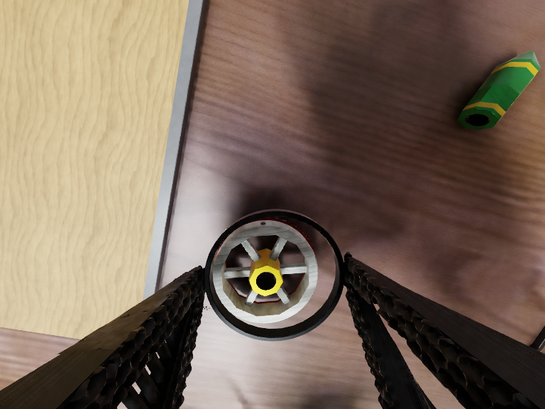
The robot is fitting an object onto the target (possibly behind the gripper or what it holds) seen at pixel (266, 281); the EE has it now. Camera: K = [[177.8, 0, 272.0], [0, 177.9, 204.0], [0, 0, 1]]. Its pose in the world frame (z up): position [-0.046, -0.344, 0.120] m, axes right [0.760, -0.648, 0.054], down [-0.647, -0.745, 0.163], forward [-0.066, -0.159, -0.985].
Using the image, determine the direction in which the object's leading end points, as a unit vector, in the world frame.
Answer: [0.01, -0.02, -1.00]
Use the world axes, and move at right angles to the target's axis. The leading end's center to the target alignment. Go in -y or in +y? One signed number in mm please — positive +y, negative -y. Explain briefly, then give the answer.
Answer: Move right ≈ -5.2 mm, along [0.80, -0.60, 0.00]
Move away from the camera ≈ 8.3 mm, along [-0.60, -0.80, 0.00]
y: -5.2 × -0.6 + 8.3 × -0.8 = -3.5 mm
Answer: -3.5
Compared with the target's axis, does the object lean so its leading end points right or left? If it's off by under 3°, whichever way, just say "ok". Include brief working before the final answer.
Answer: Leading end at (274, 274)
10 mm back along its center line: (275, 285)
If it were straight, that would be at (276, 285)
The difference has a component of 0.3 px left
At about 2.05 px/mm, that's 0.3 / 2.05 = 0.1 mm
Its back end leans asin(0.1 / 10) = 1° that way, so its leading end points right
Answer: ok
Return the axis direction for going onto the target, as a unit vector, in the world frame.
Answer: [0.00, 0.00, -1.00]
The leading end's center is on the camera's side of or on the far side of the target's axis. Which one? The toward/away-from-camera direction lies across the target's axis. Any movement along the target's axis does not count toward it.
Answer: Camera's side
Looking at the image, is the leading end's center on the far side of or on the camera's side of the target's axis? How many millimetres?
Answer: 8.3 mm to the camera's side
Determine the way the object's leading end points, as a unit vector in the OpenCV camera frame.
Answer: [-0.04, -0.16, 0.99]
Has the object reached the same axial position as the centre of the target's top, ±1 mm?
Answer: No
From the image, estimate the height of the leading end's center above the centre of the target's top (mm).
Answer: 6.9
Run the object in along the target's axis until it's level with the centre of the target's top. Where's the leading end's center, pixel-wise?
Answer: (274, 267)
